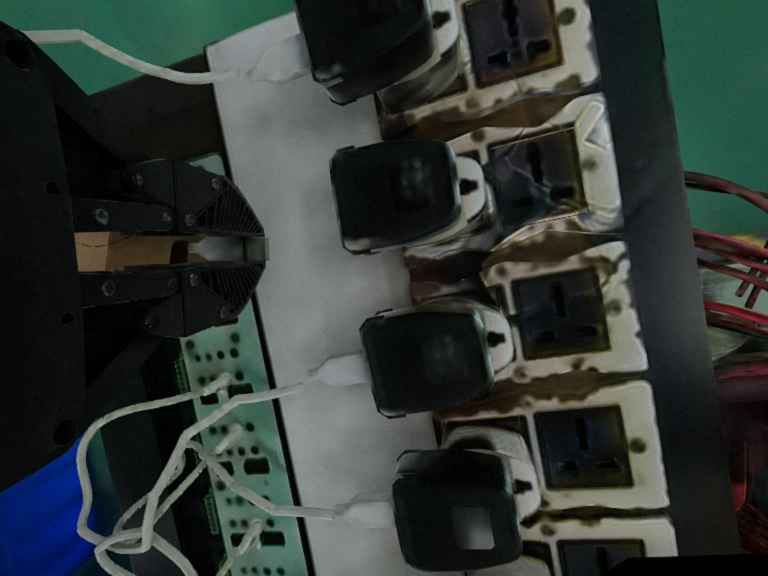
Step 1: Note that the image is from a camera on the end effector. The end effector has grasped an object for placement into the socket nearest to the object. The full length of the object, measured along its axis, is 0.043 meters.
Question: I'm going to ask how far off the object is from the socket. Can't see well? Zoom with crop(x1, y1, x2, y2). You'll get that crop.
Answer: crop(120, 150, 290, 320)
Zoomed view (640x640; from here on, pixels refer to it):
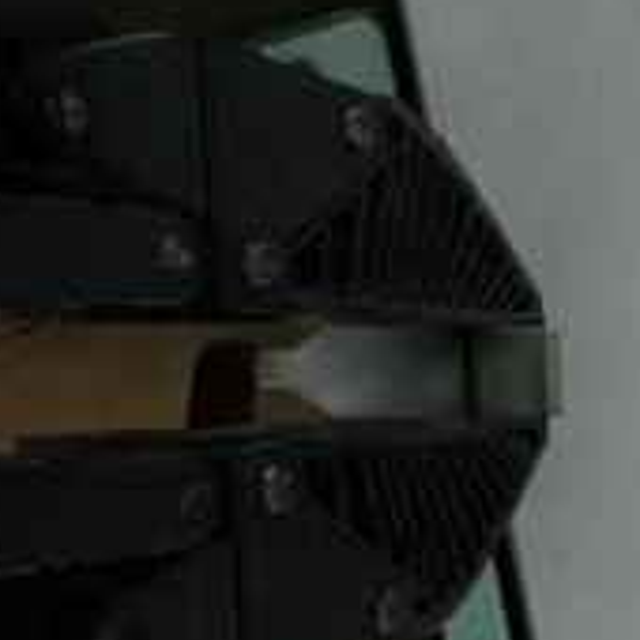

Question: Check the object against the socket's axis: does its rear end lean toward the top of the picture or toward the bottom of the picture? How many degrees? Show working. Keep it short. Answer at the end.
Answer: Leading end at (265, 369)
30 mm back along its center line: (465, 372)
If it were straight, that would be at (455, 421)
The difference has a component of 49.5 px toward the top of the picture
At about 7.2 px/mm, that's 49.5 / 7.2 = 6.9 mm
Its rear end leans asin(6.9 / 30) = 13° that way, so its leading end points toward the bottom of the picture
So: up, 13°

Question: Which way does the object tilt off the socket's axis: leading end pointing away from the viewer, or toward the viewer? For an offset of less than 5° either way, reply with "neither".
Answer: neither

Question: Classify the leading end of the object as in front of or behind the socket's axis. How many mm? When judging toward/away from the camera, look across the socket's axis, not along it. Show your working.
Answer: Leading end at (265, 369), socket at (221, 412)
Gap along the axis ≈ 2.4 mm
Pushed straight in, it lands at (250, 365)
Its miss has a component of 14.4 px away from the viewer
Scale that way ≈ 5.05 px/mm
Offset = 14.4 / 5.05 = 2.9 mm
So: behind, 2.9 mm

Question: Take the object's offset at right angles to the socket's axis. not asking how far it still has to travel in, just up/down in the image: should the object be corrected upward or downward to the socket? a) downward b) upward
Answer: a

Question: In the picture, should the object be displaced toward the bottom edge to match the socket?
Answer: Yes
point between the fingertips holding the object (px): (461, 371)
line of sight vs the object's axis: 54°
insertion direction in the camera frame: [-0.96, -0.25, 0.14]
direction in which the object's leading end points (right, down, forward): [-0.99, -0.03, 0.12]
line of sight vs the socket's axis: 52°
